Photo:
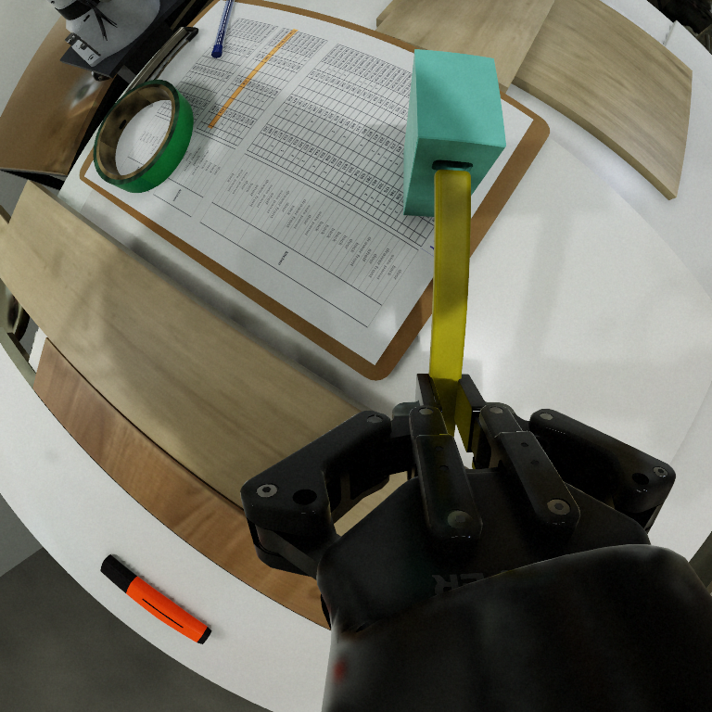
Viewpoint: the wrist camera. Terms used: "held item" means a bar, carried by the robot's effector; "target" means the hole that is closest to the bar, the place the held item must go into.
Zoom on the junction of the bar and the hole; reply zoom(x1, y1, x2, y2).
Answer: zoom(390, 150, 540, 300)
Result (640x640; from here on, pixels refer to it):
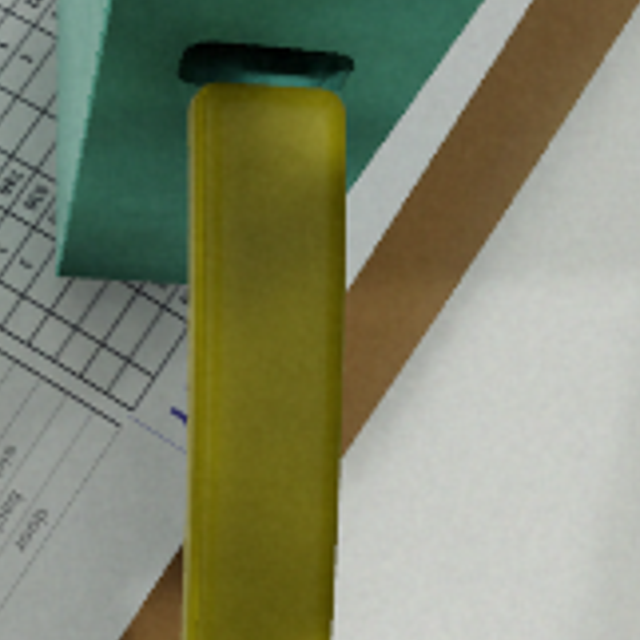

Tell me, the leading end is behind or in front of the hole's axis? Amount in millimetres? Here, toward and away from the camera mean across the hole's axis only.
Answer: 2.2 mm behind

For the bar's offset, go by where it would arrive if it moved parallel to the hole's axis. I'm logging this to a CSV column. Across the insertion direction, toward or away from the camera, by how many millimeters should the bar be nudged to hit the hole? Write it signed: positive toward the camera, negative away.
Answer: 2.2

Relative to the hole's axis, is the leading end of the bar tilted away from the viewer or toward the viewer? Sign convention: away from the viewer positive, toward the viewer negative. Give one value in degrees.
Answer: -14.1

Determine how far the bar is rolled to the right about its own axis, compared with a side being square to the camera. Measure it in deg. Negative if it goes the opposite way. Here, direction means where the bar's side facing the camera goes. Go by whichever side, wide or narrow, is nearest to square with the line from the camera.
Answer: 10.4

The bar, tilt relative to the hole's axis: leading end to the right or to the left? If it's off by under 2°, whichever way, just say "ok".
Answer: ok
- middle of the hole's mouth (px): (265, 69)
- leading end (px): (266, 88)
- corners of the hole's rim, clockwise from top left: (187, 39), (361, 55), (336, 98), (173, 84)
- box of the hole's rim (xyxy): [173, 39, 361, 98]
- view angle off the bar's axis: 79.6°
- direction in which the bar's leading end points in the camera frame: [-0.01, -0.94, -0.34]
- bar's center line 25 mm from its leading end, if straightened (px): (271, 323)
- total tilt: 14.2°
